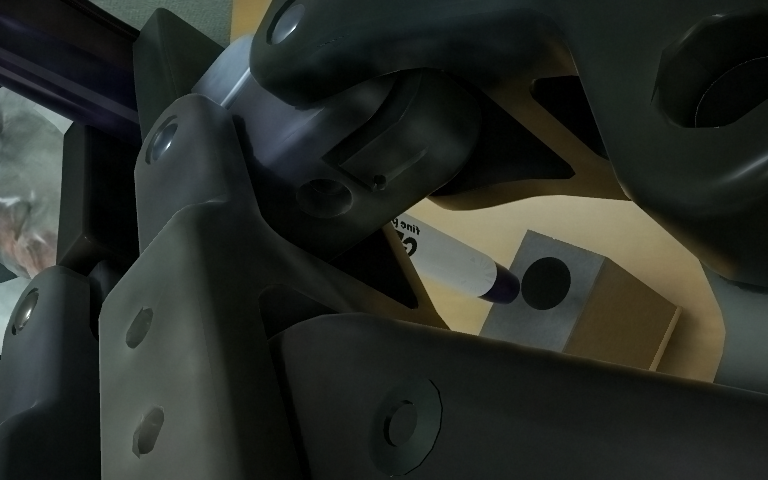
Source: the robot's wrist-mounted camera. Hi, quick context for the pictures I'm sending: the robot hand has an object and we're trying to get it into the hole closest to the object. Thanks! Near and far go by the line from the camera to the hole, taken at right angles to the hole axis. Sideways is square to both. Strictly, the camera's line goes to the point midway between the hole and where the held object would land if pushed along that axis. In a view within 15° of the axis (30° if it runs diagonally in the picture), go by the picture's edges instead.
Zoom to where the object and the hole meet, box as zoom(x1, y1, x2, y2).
zoom(380, 190, 610, 420)
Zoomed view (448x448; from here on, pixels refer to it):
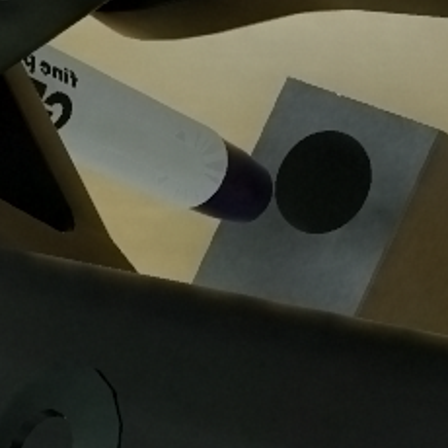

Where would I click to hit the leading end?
(253, 196)

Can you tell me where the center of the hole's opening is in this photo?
(322, 181)

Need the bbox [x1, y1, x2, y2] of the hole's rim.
[275, 130, 371, 233]

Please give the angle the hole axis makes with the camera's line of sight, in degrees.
33°

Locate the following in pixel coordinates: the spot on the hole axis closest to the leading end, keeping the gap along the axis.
(286, 161)

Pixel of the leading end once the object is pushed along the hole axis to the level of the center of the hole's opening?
(289, 215)

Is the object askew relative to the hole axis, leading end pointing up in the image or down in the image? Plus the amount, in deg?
up, 1°

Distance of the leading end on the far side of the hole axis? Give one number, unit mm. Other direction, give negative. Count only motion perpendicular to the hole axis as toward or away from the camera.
1.9

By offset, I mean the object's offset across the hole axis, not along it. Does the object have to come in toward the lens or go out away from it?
in

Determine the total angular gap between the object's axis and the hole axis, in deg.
1°
